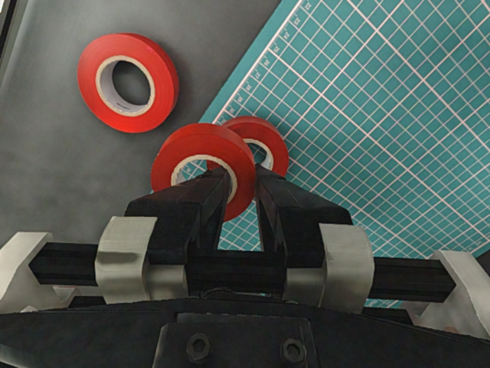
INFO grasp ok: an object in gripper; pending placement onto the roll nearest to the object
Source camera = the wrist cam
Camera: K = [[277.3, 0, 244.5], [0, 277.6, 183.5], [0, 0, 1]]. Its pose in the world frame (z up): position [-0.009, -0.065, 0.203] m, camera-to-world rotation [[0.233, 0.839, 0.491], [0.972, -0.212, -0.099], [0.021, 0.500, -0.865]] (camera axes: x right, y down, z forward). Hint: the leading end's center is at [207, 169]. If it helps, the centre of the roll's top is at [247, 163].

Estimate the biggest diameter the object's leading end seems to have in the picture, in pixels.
97 px
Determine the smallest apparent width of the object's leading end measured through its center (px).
85 px
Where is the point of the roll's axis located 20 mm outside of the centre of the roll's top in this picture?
[248, 176]
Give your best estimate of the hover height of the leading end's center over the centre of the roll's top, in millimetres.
27.1 mm
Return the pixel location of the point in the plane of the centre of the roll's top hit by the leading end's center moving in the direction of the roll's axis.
[211, 151]
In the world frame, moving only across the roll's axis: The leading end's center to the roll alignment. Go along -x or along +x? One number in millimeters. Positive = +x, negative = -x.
15.2
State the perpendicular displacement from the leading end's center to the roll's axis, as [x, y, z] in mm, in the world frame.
[15.2, 22.7, 0.0]
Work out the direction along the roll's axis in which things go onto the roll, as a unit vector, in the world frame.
[0.00, 0.00, -1.00]
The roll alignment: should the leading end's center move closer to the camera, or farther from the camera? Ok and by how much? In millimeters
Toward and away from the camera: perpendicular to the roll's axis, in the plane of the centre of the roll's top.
Farther, 7.2 mm
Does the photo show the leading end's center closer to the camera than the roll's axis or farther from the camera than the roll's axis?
Closer
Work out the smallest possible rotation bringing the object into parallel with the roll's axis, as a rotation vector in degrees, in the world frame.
[1, -1, 0]
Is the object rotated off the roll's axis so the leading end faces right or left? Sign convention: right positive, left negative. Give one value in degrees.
-0.8
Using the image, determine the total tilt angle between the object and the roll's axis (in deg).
1.1 degrees
